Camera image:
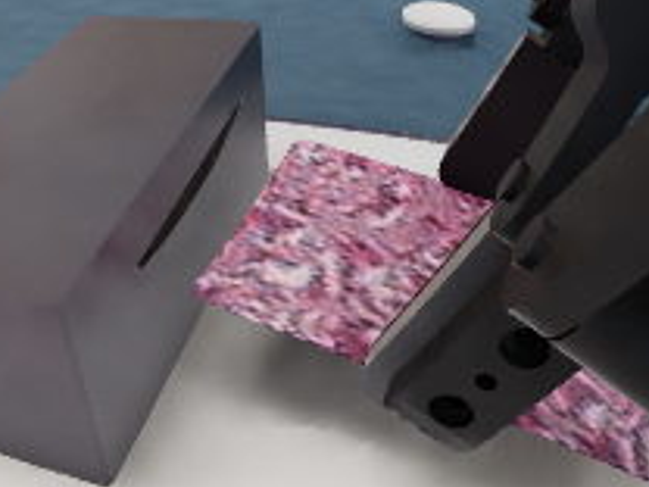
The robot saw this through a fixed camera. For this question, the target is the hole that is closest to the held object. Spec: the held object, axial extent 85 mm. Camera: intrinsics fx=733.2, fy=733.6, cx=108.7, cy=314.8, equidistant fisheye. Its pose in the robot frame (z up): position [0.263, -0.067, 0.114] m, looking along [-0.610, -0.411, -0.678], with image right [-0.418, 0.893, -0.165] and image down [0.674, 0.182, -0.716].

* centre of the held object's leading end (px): [248, 209]
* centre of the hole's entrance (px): [198, 180]
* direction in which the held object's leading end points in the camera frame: [-0.86, -0.34, 0.37]
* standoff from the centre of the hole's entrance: 9.9 mm
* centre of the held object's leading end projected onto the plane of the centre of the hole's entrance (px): [199, 202]
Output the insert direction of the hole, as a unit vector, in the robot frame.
[0.00, -1.00, 0.00]
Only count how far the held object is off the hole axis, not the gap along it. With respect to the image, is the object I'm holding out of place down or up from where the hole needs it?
down
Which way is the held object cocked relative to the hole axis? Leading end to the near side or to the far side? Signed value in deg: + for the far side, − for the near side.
-0.3
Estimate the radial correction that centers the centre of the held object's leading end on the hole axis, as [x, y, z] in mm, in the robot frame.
[-0.3, 0.0, 5.0]
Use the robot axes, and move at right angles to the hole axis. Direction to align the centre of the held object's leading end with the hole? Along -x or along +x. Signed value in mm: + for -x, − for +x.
0.3
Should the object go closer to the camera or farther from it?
Closer
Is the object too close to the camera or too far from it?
Too far
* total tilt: 9.6°
